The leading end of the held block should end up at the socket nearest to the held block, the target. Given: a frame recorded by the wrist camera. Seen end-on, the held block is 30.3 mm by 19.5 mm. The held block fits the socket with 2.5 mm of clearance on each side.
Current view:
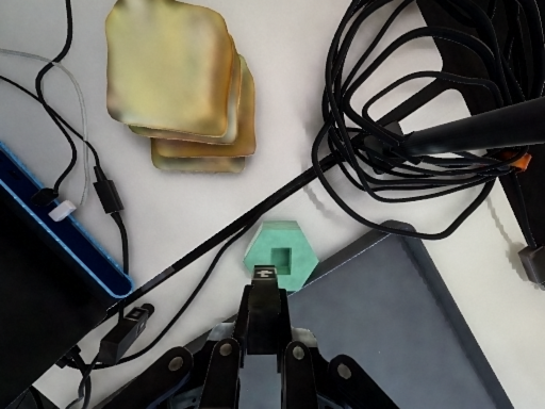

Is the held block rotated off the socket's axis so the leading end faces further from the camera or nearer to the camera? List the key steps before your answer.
If it were straight, the held block would be seen about 32° from end-on
It's seen about 26° from end-on
Its rear end leans 32 - 26 = 6° nearer to the camera, so its leading end points further from the camera
Answer: further
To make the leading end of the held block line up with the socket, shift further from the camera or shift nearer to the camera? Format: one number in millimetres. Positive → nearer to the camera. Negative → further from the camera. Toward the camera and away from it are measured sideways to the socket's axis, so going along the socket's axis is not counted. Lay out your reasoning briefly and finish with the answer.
Leading end at (264, 275), socket at (281, 261)
Gap along the axis ≈ 40.4 mm
Pushed straight in, it lands at (265, 255)
Its miss has a component of 6.9 px nearer to the camera
Scale that way ≈ 0.78 px/mm
Offset = 6.9 / 0.78 = 8.8 mm
Answer: -8.8
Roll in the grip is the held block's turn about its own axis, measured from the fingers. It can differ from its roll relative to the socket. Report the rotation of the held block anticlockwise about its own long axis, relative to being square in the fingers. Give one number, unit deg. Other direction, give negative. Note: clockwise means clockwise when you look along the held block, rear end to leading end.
+3
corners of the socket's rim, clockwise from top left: (270, 247), (291, 247), (290, 275), (270, 275)
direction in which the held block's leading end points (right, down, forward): [-0.04, -0.06, 1.00]
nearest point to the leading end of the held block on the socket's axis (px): (283, 282)
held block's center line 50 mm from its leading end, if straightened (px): (262, 317)
